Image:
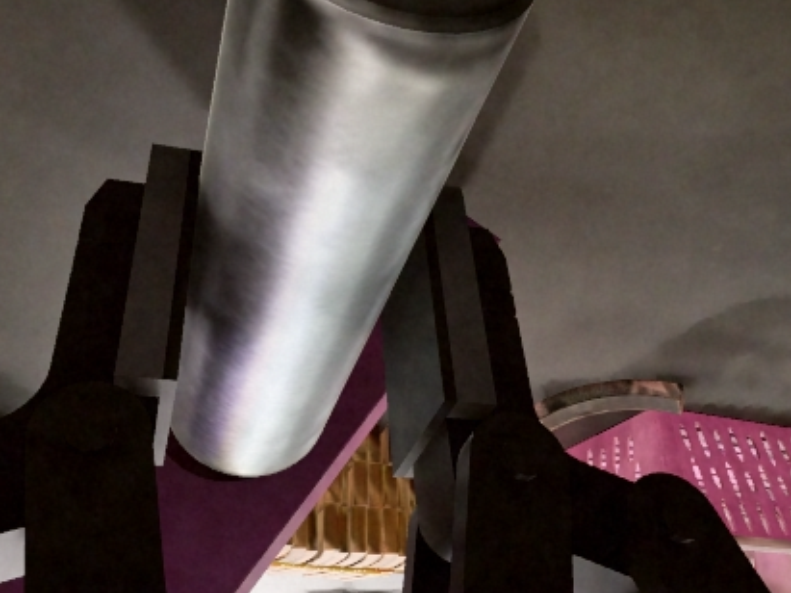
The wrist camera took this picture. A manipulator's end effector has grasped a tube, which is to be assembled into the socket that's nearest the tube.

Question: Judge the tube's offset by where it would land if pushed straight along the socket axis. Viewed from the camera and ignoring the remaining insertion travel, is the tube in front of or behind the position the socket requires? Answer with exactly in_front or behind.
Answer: in_front
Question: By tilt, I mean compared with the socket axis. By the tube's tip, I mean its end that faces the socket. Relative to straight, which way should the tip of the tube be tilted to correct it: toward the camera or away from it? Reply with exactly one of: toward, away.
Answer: away
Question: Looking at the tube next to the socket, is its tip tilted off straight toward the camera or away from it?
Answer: Its tip is tilted off toward the camera.
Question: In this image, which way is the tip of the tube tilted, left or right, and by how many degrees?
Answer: Left, 3 degrees
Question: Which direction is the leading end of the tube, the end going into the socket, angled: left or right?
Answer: left
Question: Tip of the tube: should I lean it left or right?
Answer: Right.
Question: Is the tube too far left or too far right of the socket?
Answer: right
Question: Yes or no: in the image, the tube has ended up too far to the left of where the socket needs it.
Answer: No
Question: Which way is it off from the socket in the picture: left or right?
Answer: Right
